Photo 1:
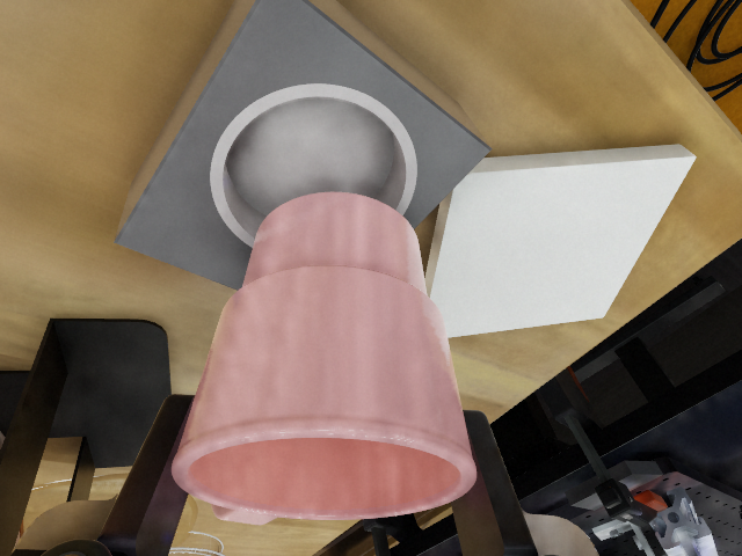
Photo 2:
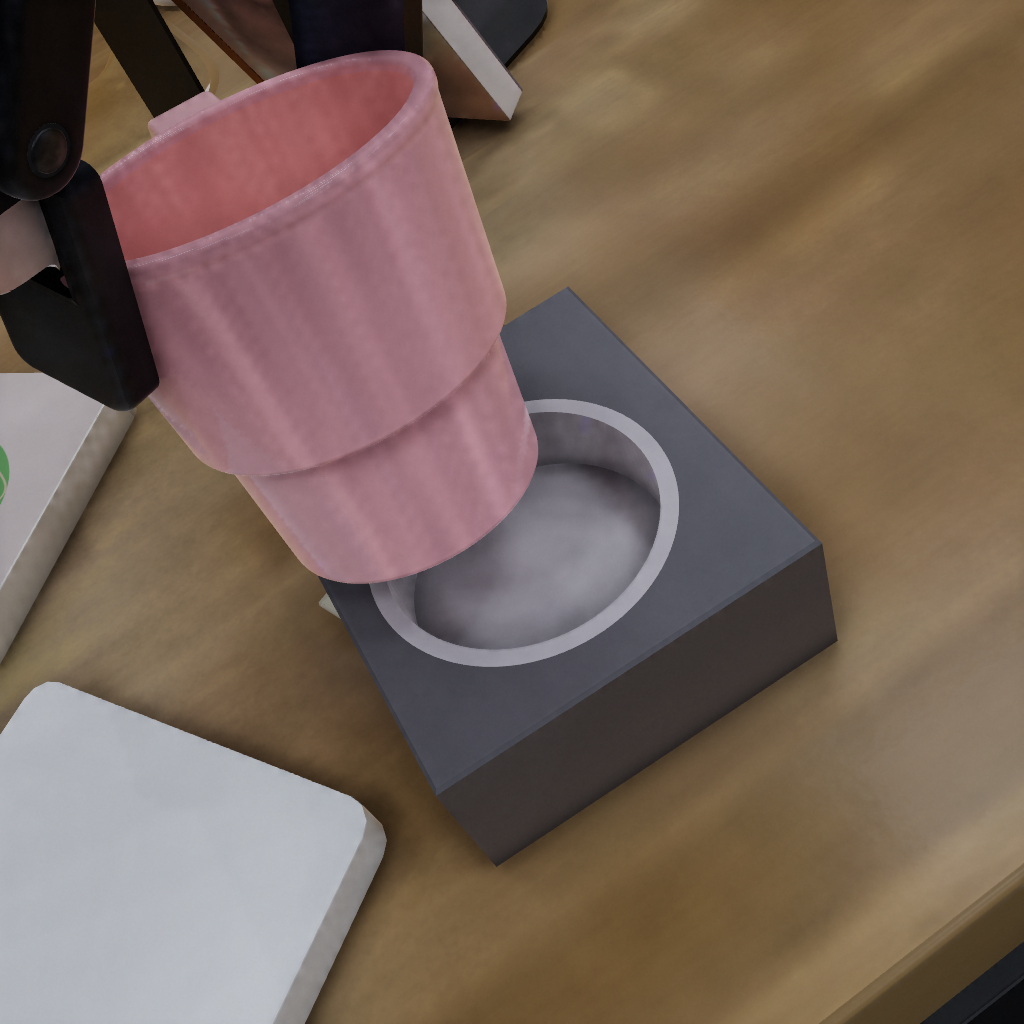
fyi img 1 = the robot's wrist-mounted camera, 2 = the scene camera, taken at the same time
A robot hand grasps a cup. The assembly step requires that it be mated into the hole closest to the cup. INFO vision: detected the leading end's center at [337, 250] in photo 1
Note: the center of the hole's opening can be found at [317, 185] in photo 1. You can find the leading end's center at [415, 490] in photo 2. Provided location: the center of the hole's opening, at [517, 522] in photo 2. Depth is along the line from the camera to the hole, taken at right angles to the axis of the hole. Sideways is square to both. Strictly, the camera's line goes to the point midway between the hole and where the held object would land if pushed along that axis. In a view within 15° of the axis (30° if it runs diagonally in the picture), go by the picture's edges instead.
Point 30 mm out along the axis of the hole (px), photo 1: [331, 253]
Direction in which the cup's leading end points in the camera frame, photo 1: [-0.01, -0.79, 0.61]
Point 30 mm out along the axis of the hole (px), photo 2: [463, 414]
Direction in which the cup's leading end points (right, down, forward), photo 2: [0.35, 0.73, 0.59]
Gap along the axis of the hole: 11 mm
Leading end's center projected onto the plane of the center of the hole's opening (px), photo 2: [436, 526]
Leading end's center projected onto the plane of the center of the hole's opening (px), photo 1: [332, 227]
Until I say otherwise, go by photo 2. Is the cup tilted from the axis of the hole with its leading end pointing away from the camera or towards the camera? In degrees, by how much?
Towards, 13°
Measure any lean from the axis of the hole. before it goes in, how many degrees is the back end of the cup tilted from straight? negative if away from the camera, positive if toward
-13°
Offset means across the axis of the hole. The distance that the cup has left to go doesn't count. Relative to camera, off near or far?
Far
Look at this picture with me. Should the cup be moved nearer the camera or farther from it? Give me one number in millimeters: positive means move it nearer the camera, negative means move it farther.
+9 mm
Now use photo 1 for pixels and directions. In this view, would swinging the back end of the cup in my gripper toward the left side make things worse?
Yes
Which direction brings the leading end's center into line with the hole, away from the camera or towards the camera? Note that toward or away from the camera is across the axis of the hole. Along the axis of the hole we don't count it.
Towards
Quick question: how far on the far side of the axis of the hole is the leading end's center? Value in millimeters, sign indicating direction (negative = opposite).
+16
